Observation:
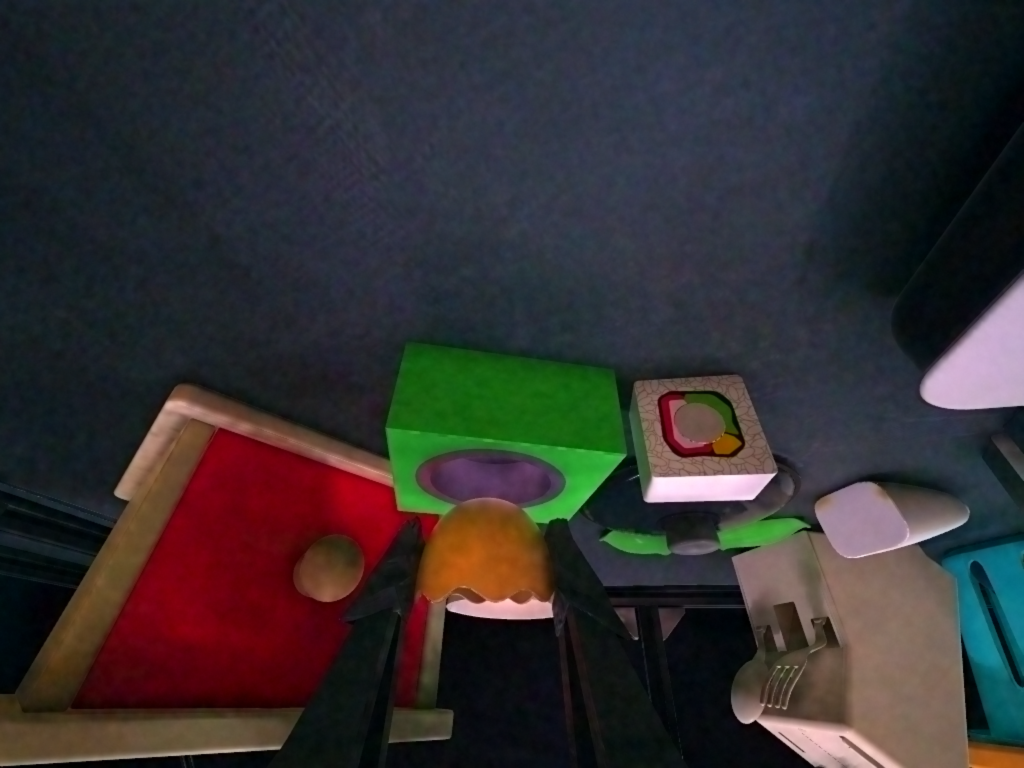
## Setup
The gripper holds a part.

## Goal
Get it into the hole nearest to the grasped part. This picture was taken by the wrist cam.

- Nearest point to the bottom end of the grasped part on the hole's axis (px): (489, 502)
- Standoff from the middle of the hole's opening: 0.0068 m
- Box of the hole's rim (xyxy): [430, 456, 551, 505]
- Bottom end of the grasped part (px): (488, 499)
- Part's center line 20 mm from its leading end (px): (485, 563)
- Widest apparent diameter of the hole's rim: 121 px
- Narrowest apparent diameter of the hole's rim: 48 px

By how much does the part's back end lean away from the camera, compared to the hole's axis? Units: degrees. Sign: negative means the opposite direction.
7

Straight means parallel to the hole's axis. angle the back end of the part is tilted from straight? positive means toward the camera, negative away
-7°
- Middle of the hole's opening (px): (490, 483)
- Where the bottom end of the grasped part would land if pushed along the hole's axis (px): (489, 480)
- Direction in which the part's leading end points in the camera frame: [0.01, -0.87, 0.49]

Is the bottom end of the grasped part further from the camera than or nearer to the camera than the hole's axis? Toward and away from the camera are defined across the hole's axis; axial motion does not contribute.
Nearer
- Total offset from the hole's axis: 0.0028 m
